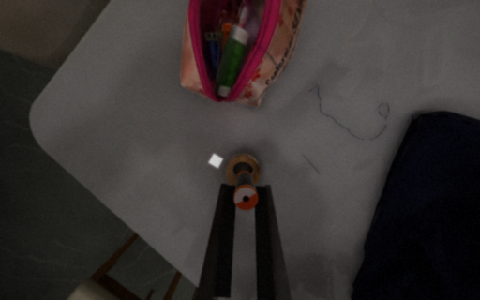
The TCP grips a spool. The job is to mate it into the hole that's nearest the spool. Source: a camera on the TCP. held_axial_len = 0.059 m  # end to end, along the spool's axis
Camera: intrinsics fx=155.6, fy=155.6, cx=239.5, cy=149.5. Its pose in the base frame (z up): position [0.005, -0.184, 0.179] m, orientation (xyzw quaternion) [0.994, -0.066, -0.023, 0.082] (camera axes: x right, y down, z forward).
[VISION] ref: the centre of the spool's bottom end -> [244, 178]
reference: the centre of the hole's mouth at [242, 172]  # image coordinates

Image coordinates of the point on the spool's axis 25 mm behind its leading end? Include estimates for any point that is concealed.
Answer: [244, 185]

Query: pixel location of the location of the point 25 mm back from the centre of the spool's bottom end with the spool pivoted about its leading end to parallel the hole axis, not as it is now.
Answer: [244, 187]

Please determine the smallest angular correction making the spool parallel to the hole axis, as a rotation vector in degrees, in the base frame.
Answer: [5, -2, 0]

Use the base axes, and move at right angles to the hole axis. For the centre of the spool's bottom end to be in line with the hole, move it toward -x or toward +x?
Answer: -x

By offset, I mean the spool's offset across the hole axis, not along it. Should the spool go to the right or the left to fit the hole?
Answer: It should go to the left.

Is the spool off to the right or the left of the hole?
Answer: It's off to the right.

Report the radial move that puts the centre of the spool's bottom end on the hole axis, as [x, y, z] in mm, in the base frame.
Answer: [-2.6, -2.1, 0.0]

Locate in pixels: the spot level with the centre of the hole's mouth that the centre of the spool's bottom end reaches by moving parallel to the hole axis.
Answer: [244, 171]

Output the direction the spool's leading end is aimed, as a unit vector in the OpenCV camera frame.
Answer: [0.01, -0.07, 1.00]

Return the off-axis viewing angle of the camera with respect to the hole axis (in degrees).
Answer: 18

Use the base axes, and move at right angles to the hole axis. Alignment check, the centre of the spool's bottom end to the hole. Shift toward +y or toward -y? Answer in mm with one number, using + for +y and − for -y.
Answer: -2

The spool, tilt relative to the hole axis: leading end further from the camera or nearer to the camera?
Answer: Further

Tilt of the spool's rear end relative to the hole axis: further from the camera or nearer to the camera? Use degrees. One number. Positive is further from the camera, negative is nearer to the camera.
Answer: -6

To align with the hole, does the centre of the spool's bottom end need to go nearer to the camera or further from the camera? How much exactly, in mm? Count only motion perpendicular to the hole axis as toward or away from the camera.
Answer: 3 mm further

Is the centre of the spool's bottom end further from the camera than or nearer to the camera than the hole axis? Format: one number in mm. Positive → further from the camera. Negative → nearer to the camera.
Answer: -3

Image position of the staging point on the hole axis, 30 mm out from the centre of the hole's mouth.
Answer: [242, 181]
